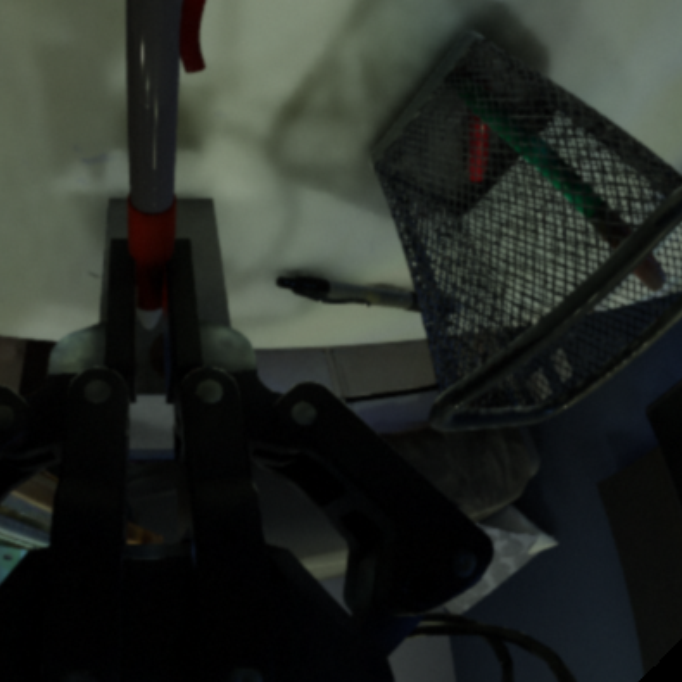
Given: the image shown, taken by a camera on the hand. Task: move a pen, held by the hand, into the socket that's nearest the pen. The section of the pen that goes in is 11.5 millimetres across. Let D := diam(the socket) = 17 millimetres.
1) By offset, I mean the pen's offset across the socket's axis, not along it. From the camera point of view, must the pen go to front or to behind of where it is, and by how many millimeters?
To front, 7 mm

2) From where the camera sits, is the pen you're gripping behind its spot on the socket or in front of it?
Behind

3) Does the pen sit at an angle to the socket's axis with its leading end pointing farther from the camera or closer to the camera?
farther
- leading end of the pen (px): (149, 323)
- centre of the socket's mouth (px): (183, 354)
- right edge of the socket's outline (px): (211, 356)
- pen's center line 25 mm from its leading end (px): (150, 276)
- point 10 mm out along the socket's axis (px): (185, 338)
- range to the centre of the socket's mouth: 15.3 cm
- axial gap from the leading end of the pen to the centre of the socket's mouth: 0.5 cm
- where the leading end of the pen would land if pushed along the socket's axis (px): (148, 332)
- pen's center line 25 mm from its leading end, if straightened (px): (150, 273)
